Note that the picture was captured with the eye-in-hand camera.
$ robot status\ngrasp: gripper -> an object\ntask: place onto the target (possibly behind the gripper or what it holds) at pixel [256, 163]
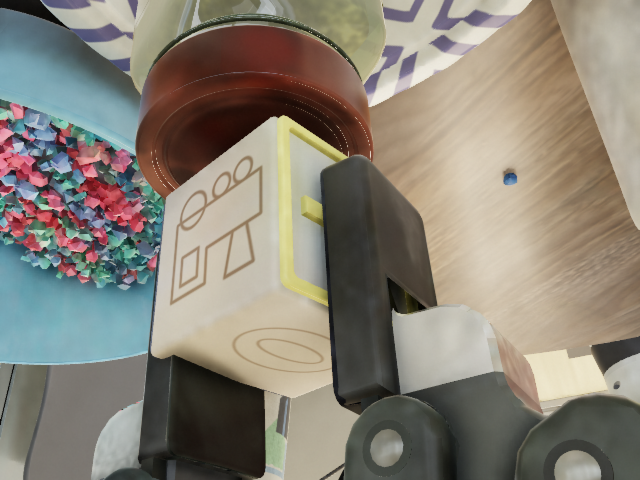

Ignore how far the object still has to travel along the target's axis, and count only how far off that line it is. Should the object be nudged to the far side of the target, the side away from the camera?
Yes
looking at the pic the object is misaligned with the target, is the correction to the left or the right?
to the left
